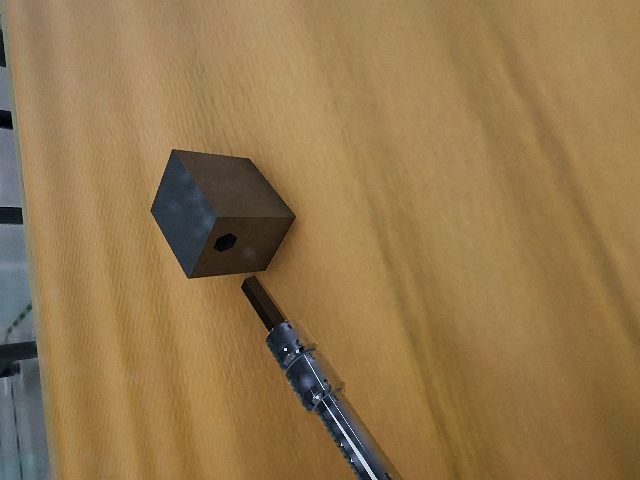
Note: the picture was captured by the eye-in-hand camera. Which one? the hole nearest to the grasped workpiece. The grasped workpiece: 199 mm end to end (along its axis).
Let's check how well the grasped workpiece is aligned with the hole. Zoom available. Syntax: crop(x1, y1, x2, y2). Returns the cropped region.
crop(160, 170, 350, 360)
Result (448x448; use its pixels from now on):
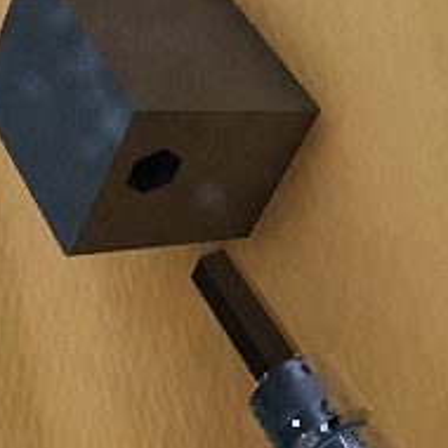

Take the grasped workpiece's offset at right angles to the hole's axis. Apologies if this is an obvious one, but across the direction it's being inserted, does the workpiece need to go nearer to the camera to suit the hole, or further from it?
further

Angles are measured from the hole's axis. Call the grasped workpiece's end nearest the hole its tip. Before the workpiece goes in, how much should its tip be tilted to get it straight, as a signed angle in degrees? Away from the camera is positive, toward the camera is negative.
-4°

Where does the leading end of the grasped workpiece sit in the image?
(210, 262)

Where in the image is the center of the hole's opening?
(154, 171)

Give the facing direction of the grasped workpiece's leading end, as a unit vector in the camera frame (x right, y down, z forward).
[-0.54, -0.63, 0.56]

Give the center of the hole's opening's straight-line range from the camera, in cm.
15.9 cm

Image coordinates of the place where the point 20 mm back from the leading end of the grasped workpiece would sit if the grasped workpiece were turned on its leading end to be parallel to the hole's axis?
(283, 374)

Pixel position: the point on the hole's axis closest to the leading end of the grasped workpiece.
(216, 268)

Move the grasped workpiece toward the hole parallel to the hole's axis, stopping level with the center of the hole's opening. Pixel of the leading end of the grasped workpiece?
(147, 165)
